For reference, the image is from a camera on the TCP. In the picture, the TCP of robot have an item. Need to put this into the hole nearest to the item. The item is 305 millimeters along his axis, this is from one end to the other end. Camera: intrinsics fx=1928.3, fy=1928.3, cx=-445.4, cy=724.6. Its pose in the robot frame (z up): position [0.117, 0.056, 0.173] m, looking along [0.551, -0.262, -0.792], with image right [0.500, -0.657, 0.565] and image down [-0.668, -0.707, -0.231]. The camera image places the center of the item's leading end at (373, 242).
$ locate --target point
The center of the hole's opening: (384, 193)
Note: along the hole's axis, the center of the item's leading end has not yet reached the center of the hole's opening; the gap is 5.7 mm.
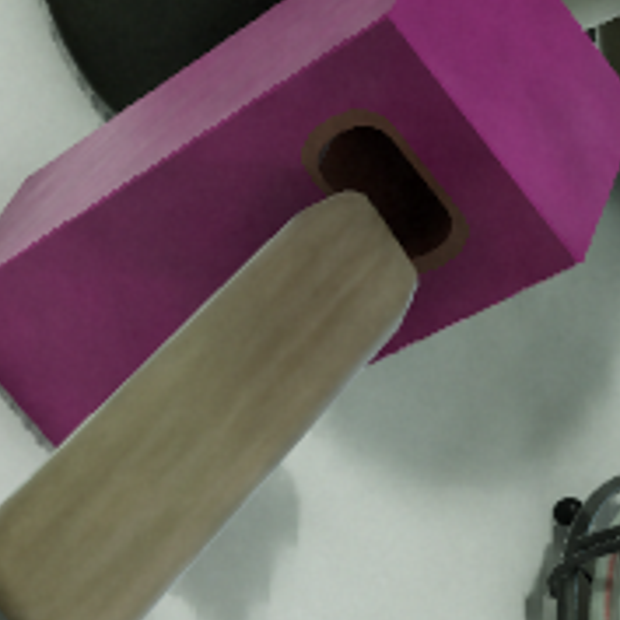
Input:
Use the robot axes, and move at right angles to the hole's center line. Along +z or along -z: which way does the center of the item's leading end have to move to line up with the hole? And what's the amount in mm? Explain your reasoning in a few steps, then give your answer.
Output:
Move right ≈ -1.6 mm, along [0.00, -0.81, 0.59]
Move to the far side ≈ -3.5 mm, along [0.00, -0.59, -0.81]
z: -1.6 × 0.59 + -3.5 × -0.81 = 1.9 mm
Answer: +z, 1.9 mm
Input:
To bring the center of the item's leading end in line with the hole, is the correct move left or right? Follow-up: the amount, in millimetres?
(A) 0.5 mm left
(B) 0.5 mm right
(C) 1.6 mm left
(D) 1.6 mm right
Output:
C
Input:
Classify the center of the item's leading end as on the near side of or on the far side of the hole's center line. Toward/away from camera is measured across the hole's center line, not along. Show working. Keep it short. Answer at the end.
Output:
Leading end at (373, 242), hole at (384, 193)
Gap along the axis ≈ 5.7 mm
Pushed straight in, it lands at (384, 219)
Its miss has a component of 24.6 px to the far side
Scale that way ≈ 6.94 px/mm
Offset = 24.6 / 6.94 = 3.5 mm
Answer: Far side
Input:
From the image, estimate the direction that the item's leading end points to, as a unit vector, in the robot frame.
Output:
[0.98, -0.17, 0.05]
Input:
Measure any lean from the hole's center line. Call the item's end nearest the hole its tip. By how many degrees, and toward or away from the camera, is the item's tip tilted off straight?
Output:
4 degrees, away from the camera.
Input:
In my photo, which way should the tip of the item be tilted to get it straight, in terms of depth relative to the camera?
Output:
Toward the camera
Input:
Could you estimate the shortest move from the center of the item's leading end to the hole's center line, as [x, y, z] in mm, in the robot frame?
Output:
[0.0, 3.4, 1.9]
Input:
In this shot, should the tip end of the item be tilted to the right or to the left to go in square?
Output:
It should be tilted to the left.
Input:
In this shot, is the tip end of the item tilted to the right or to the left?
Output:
It's tilted to the right.
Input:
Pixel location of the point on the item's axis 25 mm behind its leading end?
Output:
(293, 326)
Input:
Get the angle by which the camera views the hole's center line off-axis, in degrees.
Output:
32°
